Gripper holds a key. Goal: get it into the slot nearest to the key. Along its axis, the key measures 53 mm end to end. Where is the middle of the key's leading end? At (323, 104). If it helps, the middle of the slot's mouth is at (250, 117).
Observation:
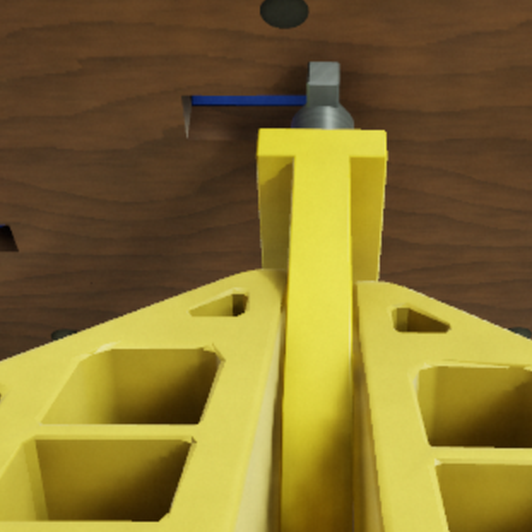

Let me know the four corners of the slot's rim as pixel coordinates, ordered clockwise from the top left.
(181, 95), (316, 95), (315, 138), (187, 138)
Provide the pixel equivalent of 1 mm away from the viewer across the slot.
4.8
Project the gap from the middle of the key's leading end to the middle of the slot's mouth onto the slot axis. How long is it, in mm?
2.1 mm
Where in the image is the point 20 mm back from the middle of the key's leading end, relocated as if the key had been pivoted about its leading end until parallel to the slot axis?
(323, 240)
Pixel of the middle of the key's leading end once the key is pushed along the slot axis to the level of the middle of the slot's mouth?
(323, 92)
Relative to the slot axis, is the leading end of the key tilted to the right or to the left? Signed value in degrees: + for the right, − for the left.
1
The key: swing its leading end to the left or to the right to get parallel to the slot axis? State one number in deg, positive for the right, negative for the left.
-1
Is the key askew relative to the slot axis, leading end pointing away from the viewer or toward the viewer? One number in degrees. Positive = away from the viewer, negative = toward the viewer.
3
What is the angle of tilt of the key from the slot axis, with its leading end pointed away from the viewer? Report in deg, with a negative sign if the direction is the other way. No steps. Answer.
3
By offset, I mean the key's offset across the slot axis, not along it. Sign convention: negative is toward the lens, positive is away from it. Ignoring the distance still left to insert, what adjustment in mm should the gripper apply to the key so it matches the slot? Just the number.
5.4
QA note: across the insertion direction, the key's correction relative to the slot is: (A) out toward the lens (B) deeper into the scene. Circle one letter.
B
